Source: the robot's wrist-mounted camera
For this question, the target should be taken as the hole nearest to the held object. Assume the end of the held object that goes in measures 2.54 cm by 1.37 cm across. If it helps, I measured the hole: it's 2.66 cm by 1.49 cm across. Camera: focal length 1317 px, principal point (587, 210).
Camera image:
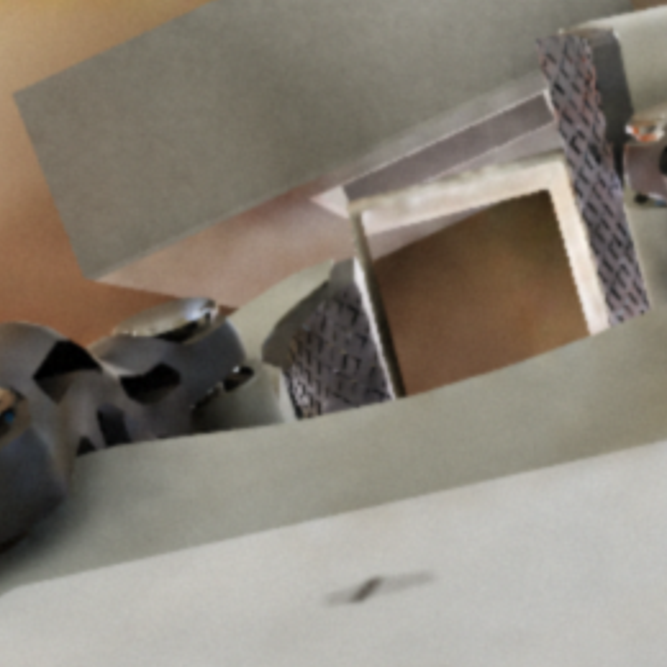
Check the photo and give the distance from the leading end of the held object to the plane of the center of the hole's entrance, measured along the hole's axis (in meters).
0.004 m
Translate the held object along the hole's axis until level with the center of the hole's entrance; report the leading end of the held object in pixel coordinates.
(443, 156)
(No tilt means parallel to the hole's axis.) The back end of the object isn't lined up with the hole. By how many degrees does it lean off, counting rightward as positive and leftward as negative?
-8°
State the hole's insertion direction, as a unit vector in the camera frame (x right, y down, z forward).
[-0.41, -0.90, 0.15]
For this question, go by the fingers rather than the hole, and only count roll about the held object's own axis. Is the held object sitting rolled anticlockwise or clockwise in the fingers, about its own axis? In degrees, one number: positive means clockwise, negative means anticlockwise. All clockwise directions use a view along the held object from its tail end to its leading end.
10
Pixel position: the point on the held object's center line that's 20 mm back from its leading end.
(505, 357)
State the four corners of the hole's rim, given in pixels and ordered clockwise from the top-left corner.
(320, 195), (543, 92), (555, 120), (353, 214)
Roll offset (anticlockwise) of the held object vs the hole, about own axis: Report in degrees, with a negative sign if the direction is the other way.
-12
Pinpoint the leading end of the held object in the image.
(457, 187)
